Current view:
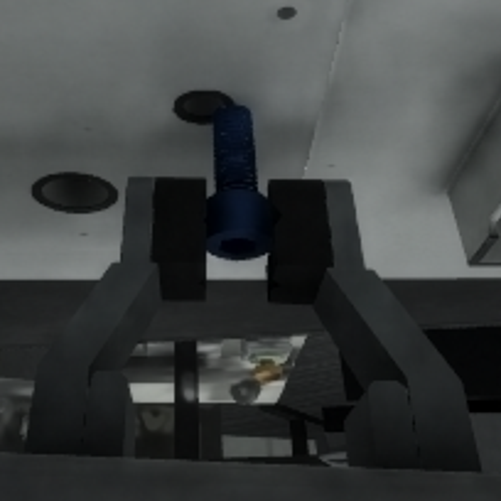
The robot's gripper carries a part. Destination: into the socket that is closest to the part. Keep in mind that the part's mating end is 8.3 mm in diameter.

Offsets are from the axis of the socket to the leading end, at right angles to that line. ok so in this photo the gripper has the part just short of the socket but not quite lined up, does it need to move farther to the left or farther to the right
farther to the left
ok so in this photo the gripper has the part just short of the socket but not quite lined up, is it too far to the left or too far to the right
too far to the right
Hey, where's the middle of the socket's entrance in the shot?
(204, 107)
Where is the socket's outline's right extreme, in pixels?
(225, 106)
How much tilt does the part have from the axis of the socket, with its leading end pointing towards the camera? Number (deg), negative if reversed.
-1
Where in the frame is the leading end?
(231, 113)
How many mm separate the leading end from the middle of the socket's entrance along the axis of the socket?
0.7 mm
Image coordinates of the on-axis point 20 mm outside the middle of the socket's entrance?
(207, 196)
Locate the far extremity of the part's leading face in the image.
(232, 124)
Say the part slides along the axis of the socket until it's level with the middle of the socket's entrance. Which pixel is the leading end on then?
(231, 111)
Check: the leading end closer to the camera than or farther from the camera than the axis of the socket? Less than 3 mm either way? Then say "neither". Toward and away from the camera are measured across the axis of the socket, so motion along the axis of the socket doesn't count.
neither
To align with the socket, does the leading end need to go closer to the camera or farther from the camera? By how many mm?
closer, 1.6 mm
